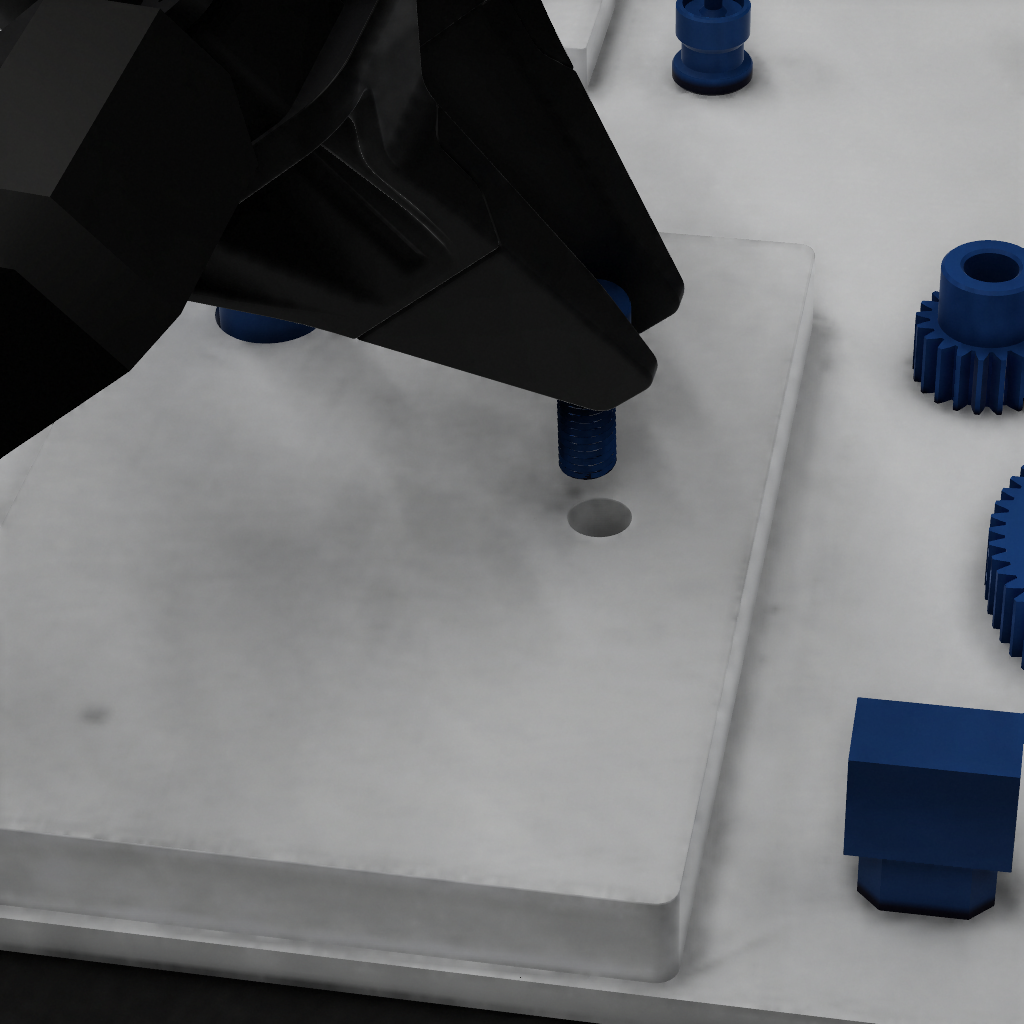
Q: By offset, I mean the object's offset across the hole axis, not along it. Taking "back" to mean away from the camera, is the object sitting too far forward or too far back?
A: too far back

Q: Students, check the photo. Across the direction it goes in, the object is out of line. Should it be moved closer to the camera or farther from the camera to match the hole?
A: Closer

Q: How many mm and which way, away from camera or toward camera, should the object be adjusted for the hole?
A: 3.4 mm toward the camera.

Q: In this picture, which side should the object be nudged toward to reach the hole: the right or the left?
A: It should be nudged toward the right.

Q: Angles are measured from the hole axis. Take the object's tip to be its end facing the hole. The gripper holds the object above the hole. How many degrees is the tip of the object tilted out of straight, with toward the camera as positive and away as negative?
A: -4°

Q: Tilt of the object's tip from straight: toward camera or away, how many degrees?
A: Away, 4°
